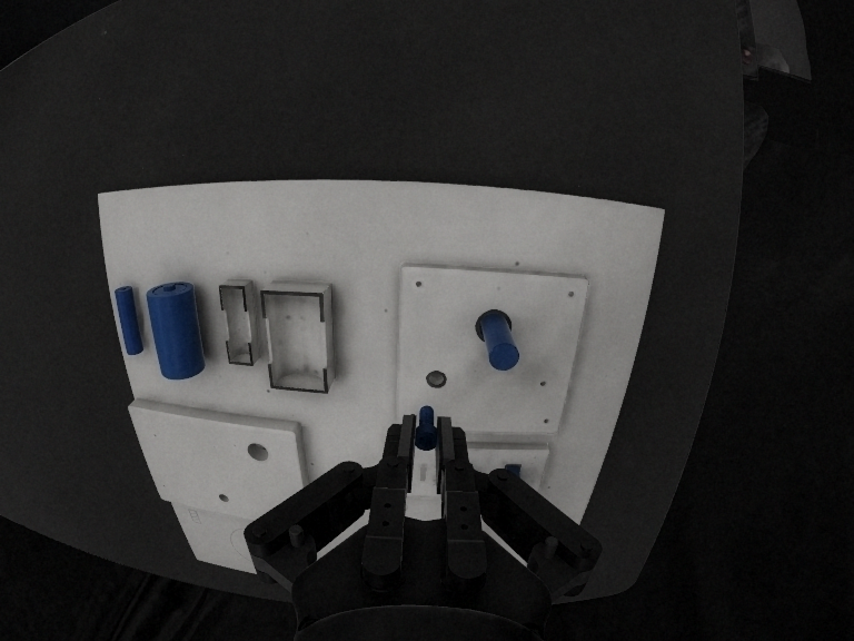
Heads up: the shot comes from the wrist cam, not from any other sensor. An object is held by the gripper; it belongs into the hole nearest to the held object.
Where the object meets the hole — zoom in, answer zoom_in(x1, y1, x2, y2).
zoom_in(370, 340, 490, 460)
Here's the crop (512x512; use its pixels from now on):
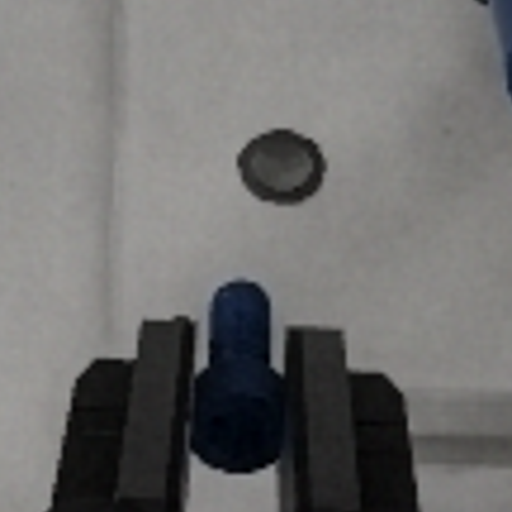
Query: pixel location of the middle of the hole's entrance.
[282, 167]
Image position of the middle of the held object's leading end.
[241, 305]
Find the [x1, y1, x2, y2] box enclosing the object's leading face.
[210, 279, 271, 330]
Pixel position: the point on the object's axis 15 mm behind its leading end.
[239, 372]
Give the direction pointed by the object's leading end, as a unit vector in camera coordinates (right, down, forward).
[0.01, -0.37, 0.93]
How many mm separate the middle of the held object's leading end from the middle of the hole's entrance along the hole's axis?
33.9 mm
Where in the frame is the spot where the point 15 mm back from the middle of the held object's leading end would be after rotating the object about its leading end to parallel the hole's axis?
[237, 372]
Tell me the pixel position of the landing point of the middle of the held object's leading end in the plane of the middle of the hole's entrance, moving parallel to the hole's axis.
[247, 176]
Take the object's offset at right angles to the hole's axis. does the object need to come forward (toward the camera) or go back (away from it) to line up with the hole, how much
forward, 1.7 mm
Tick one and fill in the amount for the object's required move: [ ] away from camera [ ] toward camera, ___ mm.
Toward camera, 1.7 mm
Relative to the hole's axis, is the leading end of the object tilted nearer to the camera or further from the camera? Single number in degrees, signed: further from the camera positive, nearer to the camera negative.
0
